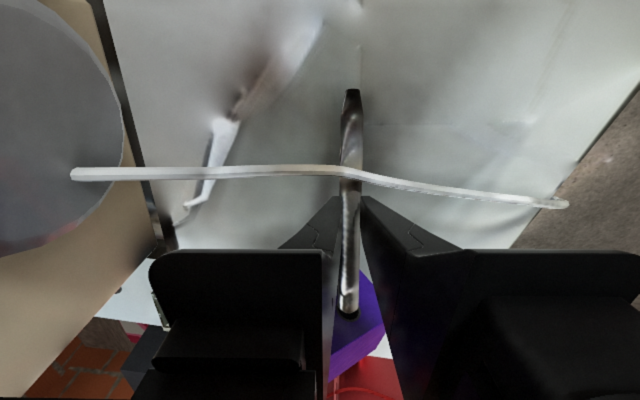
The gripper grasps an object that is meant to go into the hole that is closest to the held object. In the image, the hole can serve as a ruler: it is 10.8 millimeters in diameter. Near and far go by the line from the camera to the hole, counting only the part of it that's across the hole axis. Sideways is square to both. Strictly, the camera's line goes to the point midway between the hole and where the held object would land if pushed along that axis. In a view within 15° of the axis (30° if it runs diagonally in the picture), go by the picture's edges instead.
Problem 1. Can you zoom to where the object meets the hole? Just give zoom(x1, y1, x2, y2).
zoom(300, 220, 430, 350)
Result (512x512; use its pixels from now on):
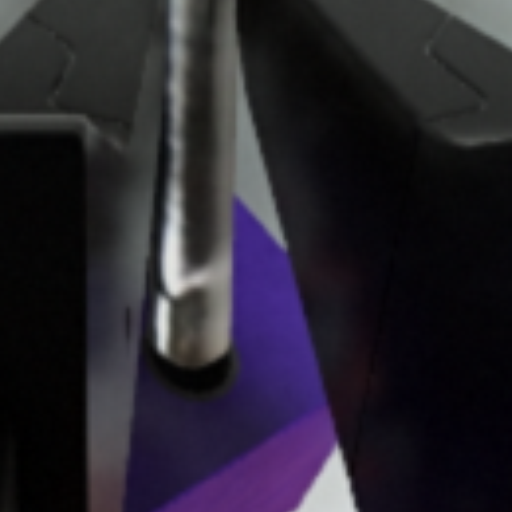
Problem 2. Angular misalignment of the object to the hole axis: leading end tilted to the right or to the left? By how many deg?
Right, 19°
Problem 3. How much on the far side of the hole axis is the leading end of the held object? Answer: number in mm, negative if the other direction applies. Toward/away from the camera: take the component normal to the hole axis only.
-5.1
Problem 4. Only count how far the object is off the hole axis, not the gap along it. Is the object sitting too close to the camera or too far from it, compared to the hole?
Too close
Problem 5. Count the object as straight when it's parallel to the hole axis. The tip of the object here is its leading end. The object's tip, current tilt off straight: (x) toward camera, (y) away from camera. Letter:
x
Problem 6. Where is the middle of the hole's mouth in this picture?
[190, 353]
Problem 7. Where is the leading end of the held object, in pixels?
[188, 353]
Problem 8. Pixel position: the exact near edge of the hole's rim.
[176, 387]
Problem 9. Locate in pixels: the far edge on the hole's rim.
[204, 321]
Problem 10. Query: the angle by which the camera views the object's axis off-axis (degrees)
57°
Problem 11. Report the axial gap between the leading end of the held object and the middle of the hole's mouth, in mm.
6.9 mm
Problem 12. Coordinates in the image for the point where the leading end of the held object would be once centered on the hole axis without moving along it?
[203, 322]
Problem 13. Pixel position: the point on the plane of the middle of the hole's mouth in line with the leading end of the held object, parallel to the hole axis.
[176, 383]
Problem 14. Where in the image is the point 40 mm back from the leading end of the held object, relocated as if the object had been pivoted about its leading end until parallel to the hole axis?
[282, 126]
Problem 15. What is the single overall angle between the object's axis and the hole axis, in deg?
26°
